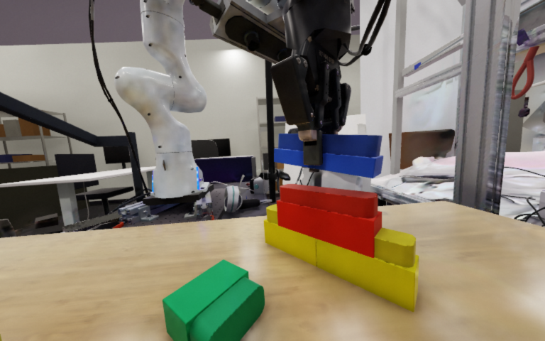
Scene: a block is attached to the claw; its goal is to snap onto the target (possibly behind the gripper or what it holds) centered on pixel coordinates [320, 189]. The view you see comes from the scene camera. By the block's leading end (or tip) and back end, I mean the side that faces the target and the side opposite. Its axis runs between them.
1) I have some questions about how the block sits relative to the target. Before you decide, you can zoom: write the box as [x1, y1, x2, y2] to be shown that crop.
[260, 100, 420, 260]
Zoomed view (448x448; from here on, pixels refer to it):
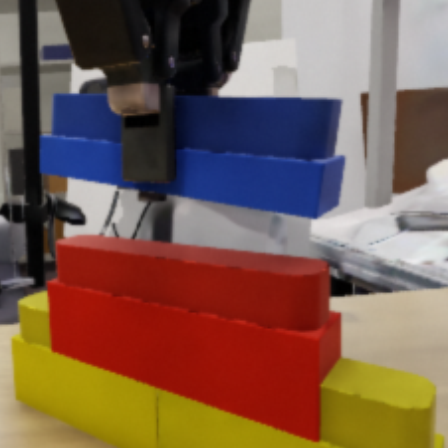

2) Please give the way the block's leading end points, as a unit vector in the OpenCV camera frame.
[-0.02, 0.98, 0.21]

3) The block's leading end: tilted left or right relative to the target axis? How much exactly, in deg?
6.0 degrees left

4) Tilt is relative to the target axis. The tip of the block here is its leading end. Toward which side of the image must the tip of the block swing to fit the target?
Right

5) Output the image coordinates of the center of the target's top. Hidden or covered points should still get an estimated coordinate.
[170, 250]

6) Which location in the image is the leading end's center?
[166, 186]

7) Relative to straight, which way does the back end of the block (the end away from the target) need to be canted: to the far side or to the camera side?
Far side

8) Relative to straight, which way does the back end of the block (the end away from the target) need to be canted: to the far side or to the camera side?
Far side

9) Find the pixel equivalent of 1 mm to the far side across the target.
0.5

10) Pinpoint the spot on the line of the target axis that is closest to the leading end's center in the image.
[168, 186]

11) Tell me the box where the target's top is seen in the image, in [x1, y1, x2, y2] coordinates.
[55, 234, 327, 274]

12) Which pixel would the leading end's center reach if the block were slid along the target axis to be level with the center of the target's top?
[169, 249]

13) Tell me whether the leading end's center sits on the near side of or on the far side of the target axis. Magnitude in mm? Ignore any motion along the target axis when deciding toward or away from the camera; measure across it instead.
Can't tell exactly from this view: probably between 13.0 mm to the near side and 3.0 mm to the far side. I'd look again from closer, or from another side.

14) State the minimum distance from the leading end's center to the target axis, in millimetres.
0.8
